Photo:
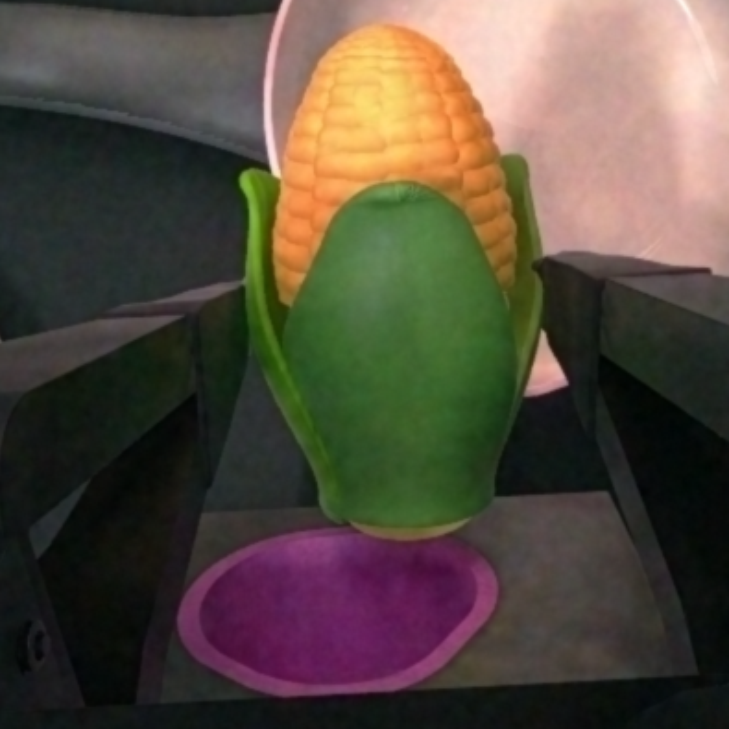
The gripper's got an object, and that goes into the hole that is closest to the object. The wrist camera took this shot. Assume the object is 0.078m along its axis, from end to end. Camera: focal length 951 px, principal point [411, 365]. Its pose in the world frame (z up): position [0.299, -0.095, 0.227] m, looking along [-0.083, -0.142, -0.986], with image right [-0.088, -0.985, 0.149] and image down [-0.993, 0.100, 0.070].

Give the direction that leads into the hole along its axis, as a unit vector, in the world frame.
[-0.97, 0.00, -0.25]

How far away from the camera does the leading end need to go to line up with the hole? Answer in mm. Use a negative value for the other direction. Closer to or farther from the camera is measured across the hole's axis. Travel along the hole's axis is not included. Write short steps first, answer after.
Leading end at [410, 509], hole at [340, 596]
Gap along the axis ≈ 12.0 mm
Pushed straight in, it lands at [413, 570]
Its miss has a component of 19.5 px away from the camera
Scale that way ≈ 3.15 px/mm
Offset = 19.5 / 3.15 = 6.2 mm
So: -6.2

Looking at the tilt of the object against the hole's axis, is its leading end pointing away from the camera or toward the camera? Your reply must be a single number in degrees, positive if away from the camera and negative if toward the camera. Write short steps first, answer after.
Leading end at [410, 509]
50 mm back along its center line: [395, 216]
If it were straight, that would be at [394, 216]
The difference has a component of 0.3 px toward the camera
At about 1.18 px/mm, that's 0.3 / 1.18 = 0.3 mm
Its tail end leans asin(0.3 / 50) = 0° that way
So: 0

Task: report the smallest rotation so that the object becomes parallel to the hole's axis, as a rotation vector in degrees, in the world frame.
[0, 0, 0]

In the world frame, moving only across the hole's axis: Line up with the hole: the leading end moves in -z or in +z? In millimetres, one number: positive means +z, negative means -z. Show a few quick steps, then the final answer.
Move right ≈ -12.8 mm, along [-0.02, -1.00, 0.09]
Move away from the camera ≈ -6.2 mm, along [0.25, -0.10, -0.96]
z: -12.8 × 0.09 + -6.2 × -0.96 = 4.8 mm
So: +4.8

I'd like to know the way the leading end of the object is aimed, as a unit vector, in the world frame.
[-0.97, 0.00, -0.25]

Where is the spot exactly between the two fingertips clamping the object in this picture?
[395, 286]

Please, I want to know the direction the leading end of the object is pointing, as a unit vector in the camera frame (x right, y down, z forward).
[0.05, 0.94, 0.33]

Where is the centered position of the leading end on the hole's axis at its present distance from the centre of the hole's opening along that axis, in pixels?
[335, 532]
